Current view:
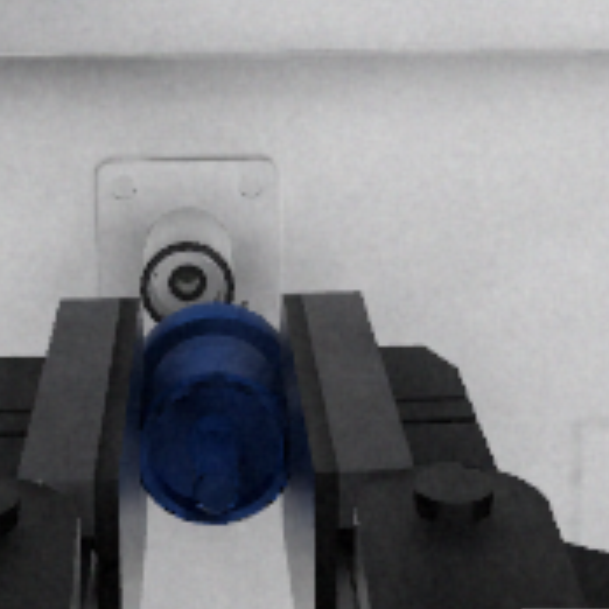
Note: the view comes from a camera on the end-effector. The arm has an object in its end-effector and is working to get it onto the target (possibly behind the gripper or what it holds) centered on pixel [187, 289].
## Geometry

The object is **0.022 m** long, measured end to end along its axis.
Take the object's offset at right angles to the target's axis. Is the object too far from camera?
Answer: Yes
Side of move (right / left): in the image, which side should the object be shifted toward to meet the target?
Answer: Left
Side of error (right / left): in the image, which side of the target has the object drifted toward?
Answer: Right
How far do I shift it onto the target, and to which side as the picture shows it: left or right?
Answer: 2.2 mm to the left
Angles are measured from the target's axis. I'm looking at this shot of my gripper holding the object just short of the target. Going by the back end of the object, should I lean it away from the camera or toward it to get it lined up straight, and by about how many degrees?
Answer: Toward the camera, 5.8°
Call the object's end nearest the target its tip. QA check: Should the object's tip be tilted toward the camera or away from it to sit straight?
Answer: The tip should be tilted 5.8° away from the camera.
